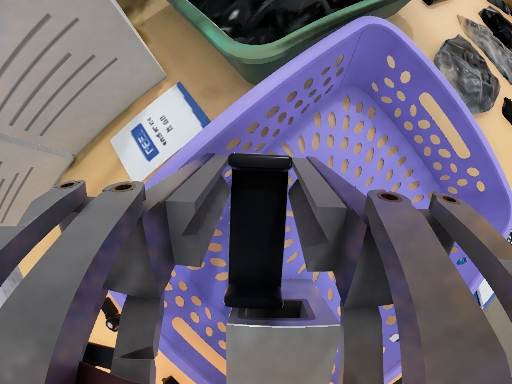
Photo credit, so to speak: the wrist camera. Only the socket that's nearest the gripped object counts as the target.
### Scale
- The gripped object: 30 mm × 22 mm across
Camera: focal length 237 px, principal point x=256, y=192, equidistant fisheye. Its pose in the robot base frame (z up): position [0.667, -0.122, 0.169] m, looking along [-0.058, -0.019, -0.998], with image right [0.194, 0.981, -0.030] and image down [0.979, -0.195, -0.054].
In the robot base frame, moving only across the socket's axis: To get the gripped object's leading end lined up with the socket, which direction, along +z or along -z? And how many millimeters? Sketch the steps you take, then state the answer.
Move right ≈ 11.8 mm, along [0.24, 0.97, 0.03]
Move farther from the camera ≈ -6.2 mm, along [0.01, 0.03, -1.00]
z: 11.8 × 0.03 + -6.2 × -1.0 = 6.6 mm
Final answer: +z, 6.6 mm
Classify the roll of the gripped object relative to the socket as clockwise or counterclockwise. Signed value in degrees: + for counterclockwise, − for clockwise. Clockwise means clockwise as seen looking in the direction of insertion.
1
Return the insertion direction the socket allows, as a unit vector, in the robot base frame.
[0.97, -0.24, 0.00]
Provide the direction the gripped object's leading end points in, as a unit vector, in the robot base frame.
[0.97, -0.24, -0.08]
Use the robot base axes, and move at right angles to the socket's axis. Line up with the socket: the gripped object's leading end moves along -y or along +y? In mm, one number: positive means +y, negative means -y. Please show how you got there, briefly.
Move right ≈ 11.8 mm, along [0.24, 0.97, 0.03]
Move farther from the camera ≈ -6.2 mm, along [0.01, 0.03, -1.00]
y: 11.8 × 0.97 + -6.2 × 0.03 = 11.3 mm
Final answer: 11.3
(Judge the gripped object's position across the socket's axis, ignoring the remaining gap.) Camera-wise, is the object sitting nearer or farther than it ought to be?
farther
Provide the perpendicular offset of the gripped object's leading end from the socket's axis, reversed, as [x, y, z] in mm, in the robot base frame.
[2.7, 11.3, 6.5]
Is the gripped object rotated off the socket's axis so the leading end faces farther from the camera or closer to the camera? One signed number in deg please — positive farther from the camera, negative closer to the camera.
5
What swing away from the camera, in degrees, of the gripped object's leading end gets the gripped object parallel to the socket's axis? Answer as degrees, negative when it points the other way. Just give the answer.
-5
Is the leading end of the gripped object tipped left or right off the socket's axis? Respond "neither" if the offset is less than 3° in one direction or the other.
neither
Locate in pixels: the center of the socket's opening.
x=275, y=308
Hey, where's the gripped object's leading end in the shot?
x=253, y=300
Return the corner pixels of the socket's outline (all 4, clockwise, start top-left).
x=247, y=299, x=301, y=300, x=309, y=318, x=244, y=316
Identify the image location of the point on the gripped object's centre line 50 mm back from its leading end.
x=258, y=208
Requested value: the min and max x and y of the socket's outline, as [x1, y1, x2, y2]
[244, 299, 309, 318]
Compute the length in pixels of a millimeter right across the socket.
1.9
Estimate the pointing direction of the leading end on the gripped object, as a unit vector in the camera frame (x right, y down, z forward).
[-0.05, 1.00, 0.03]
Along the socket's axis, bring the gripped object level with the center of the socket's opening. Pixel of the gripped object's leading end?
x=253, y=302
